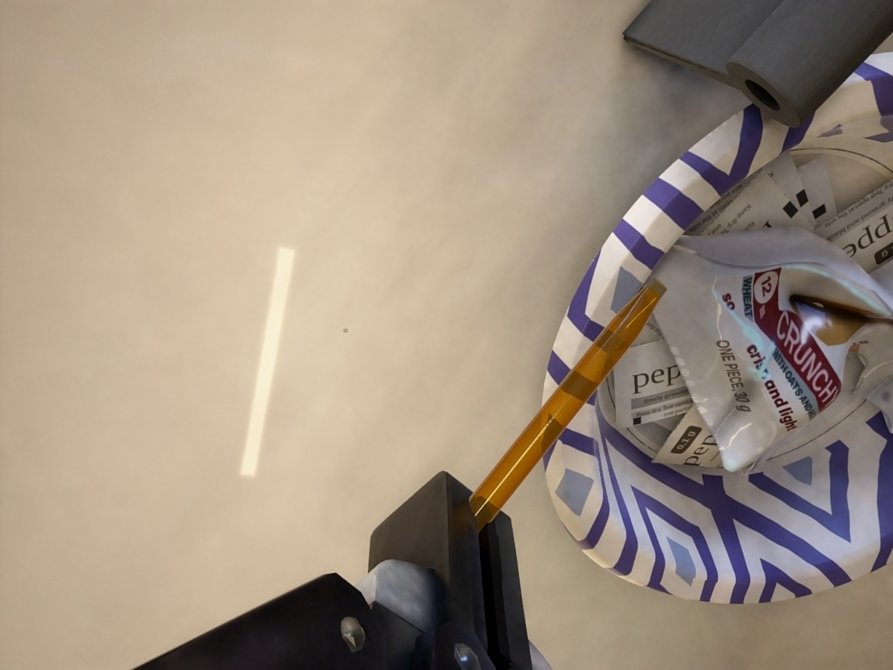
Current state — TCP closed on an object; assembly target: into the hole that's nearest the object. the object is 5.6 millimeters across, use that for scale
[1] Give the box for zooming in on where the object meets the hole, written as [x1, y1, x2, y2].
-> [393, 0, 893, 500]
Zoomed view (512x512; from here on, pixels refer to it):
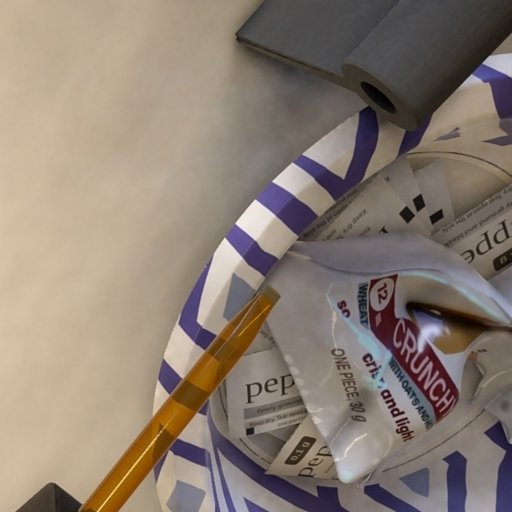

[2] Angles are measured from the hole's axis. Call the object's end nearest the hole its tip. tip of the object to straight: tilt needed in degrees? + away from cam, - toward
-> -12°

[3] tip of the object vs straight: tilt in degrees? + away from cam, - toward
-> +12°

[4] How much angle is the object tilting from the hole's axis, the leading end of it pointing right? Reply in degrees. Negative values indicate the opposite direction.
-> -5

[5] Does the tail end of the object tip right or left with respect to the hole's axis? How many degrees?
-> right, 5°

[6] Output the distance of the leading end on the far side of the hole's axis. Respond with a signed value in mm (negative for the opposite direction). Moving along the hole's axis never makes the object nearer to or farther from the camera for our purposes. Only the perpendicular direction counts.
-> 0

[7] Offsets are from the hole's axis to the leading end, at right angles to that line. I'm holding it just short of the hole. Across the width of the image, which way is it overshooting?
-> To the right.

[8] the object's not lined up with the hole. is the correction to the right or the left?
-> to the left

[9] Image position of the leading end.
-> (274, 290)

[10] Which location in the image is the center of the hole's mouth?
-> (378, 97)

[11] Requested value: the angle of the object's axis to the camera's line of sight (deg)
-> 78°

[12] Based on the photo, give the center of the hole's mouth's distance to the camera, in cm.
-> 15.2 cm

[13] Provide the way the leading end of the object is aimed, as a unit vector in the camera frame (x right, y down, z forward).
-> [0.62, -0.78, 0.00]

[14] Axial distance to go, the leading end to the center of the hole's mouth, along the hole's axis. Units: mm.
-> 35 mm

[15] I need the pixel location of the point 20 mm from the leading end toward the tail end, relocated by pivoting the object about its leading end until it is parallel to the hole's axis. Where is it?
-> (194, 371)

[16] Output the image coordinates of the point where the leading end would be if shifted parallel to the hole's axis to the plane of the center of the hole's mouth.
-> (424, 137)
